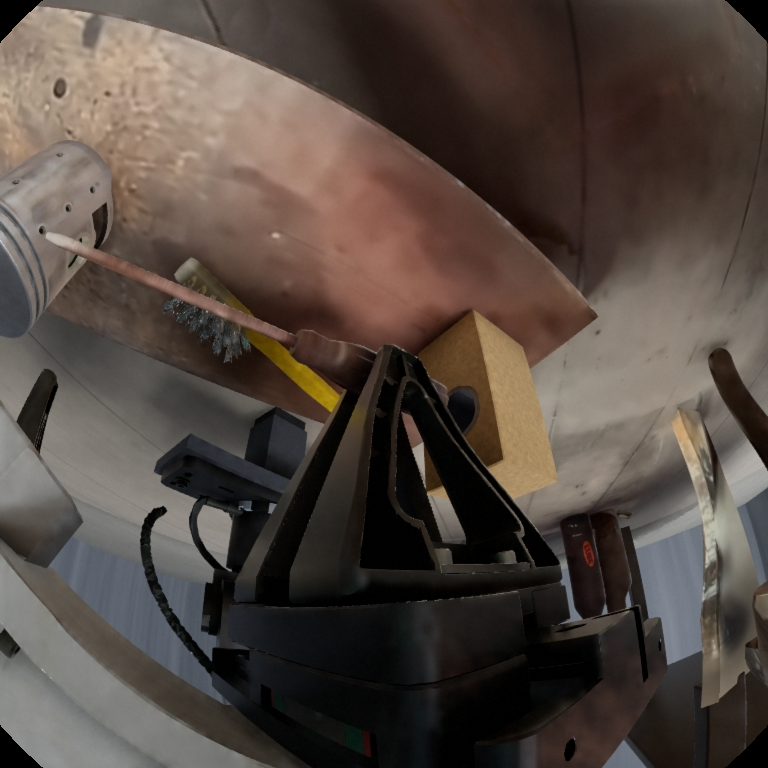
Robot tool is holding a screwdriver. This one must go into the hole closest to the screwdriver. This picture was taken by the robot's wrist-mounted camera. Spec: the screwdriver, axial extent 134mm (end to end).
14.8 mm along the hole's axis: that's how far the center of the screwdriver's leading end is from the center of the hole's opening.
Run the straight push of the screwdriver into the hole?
Not yet. Move the screwdriver 6.2 mm away from the viewer. Then guide it straight in.
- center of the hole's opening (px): (456,413)
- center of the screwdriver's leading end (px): (438,404)
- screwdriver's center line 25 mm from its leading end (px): (381,379)
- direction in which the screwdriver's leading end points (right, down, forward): [0.80, 0.34, 0.50]
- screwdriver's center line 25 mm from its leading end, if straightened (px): (381,377)
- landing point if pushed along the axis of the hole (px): (466,417)
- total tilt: 2 deg
